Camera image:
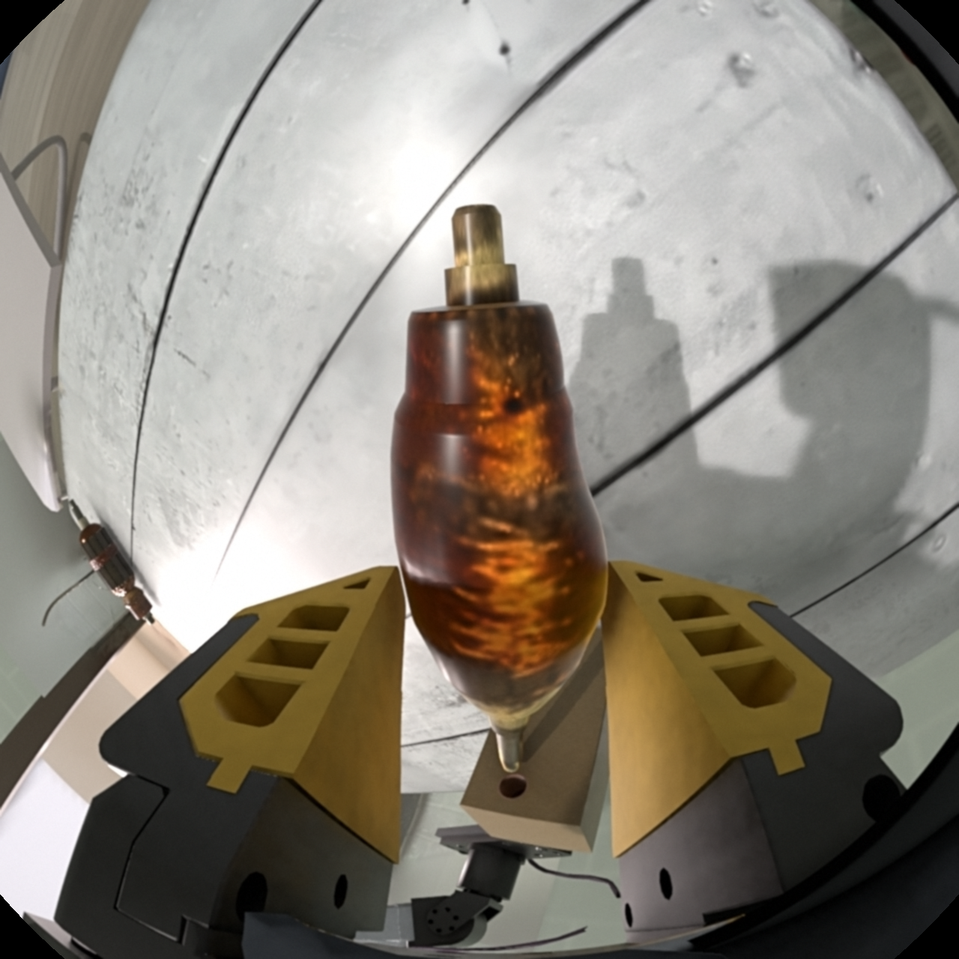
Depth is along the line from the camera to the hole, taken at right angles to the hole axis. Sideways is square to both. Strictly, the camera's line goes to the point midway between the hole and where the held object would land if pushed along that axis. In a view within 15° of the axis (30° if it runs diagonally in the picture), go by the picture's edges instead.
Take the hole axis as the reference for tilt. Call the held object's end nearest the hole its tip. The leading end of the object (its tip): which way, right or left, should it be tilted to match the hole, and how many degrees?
Right, 11.0°
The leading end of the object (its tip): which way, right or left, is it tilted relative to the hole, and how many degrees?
Left, 11.0°
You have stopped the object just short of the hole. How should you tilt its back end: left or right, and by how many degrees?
Left, 11.0°
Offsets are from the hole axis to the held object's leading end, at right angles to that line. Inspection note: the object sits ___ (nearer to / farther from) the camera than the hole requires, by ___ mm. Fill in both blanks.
Farther from, 6.5 mm
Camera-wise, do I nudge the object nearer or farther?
nearer
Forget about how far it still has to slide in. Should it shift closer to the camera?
Yes
